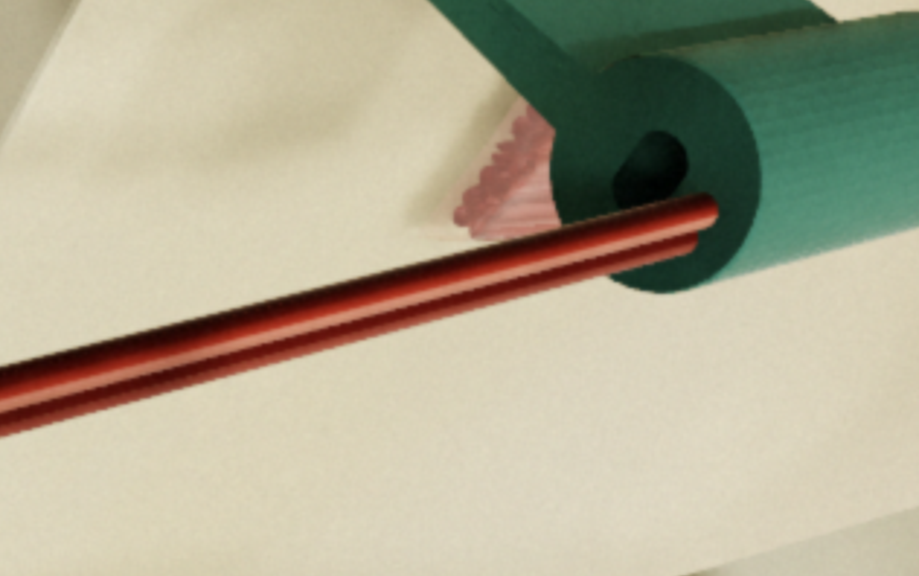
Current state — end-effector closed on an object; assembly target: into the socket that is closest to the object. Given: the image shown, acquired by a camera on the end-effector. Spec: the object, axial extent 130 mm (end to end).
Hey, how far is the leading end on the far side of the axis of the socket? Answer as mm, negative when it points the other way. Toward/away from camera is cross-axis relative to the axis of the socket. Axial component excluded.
-4.1
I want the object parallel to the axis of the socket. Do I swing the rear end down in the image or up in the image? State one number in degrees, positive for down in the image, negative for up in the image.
-1
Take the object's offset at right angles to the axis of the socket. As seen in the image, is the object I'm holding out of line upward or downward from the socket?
downward
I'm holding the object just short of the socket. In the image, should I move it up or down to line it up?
up
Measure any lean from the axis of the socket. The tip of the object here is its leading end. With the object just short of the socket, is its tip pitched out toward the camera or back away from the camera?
Out toward the camera
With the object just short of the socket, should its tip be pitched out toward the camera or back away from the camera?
Back away from the camera
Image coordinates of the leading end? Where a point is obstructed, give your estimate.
(692, 223)
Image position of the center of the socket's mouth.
(649, 176)
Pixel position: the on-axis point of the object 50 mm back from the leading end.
(189, 353)
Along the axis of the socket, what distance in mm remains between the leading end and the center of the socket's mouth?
1.8 mm
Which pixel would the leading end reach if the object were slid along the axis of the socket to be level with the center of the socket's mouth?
(706, 219)
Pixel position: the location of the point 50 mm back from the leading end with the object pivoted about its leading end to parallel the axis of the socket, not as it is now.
(214, 338)
